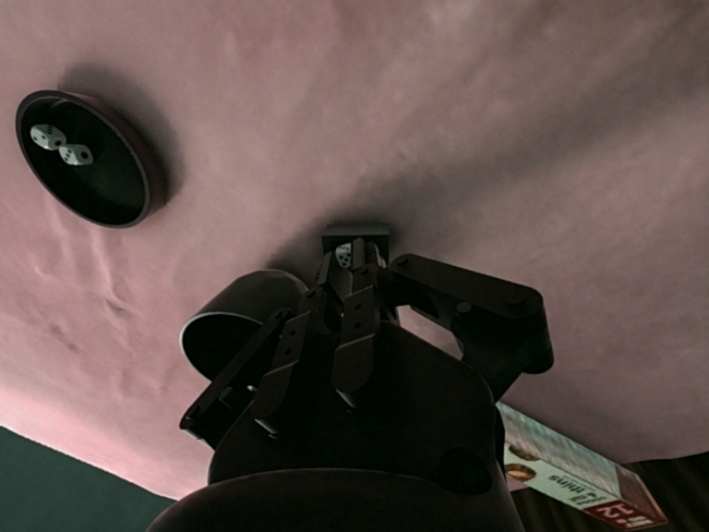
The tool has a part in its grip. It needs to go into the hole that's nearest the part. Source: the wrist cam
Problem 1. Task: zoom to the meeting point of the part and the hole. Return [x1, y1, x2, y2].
[280, 200, 380, 300]
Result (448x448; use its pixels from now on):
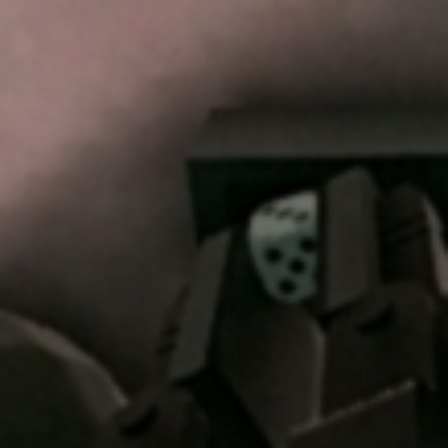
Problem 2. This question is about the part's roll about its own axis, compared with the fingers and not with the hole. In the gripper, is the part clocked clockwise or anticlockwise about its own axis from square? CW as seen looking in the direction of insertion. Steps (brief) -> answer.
Across its leading end, its midline runs from [264, 239] to [335, 217]
Square in the fingers, that would run from [266, 243] to [333, 212]
So it's rolled about 8° clockwise
So: Clockwise
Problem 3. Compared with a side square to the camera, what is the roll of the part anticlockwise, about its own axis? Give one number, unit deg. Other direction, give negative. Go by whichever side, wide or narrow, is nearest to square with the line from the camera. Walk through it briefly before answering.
Across its leading end, its midline runs from [264, 239] to [335, 217]
Square to the camera, that would run from [262, 225] to [337, 230]
So it's rolled about 23° anticlockwise
So: 23
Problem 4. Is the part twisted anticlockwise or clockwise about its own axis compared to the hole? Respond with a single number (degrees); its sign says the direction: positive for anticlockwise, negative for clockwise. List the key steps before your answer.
Across its leading end, its midline runs from [264, 239] to [335, 217]
Matched to the hole, that would run from [262, 230] to [337, 225]
So it's rolled about 15° anticlockwise
So: 15
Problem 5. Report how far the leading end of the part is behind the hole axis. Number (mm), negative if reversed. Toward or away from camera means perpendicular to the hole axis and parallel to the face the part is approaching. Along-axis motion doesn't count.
-2.8
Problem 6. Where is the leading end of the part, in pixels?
[299, 228]
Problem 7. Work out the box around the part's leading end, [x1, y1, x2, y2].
[250, 184, 347, 270]
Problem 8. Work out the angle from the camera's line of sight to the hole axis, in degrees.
29 degrees
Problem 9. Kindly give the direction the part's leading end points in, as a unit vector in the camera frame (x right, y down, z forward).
[0.01, -0.52, 0.85]
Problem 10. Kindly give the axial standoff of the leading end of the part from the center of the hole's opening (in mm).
3.9 mm
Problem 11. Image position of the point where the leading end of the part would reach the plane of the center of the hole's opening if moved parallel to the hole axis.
[303, 215]
